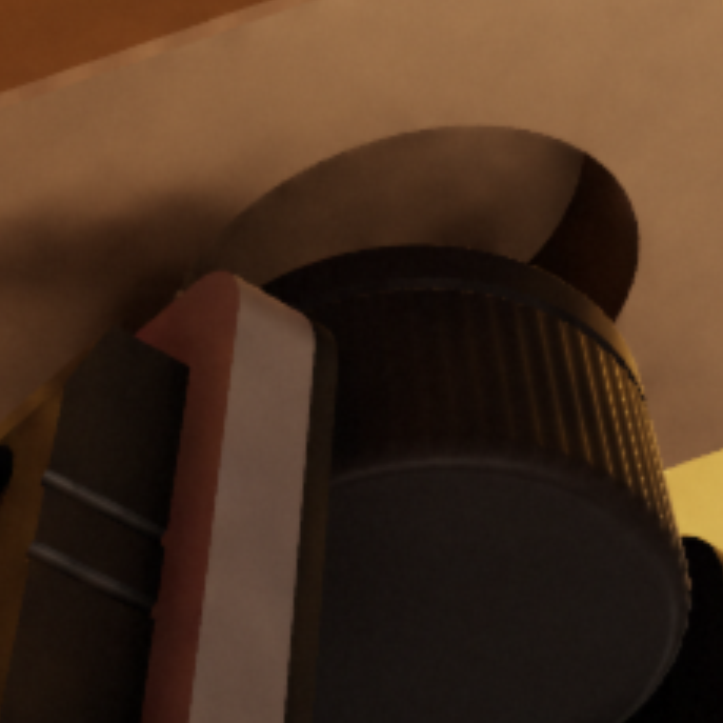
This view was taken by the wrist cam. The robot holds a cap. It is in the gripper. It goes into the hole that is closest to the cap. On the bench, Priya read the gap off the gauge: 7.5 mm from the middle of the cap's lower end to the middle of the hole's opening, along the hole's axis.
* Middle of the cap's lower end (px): (402, 425)
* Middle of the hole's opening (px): (405, 310)
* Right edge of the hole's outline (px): (636, 220)
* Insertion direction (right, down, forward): [-0.26, -0.65, 0.71]
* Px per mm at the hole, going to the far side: 9.6
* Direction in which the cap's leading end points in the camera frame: [-0.05, -0.57, 0.82]
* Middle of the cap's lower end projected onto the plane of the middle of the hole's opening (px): (369, 336)
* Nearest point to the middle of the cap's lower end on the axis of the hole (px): (441, 398)
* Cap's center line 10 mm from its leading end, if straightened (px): (451, 554)
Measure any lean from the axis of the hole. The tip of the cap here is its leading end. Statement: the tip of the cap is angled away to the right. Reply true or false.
true
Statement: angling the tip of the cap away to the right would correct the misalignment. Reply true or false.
false
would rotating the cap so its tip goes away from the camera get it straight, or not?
no
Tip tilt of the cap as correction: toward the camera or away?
As correction, the tip should be tilted 10° toward the camera.
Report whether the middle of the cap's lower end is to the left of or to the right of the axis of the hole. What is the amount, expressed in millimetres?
2.8 mm left
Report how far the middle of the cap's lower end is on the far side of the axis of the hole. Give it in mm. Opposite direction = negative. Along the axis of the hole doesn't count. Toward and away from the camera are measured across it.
1.2
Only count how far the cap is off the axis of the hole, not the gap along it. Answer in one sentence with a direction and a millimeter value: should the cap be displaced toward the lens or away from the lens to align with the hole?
It should be displaced 1.2 mm toward the lens.
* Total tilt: 14°
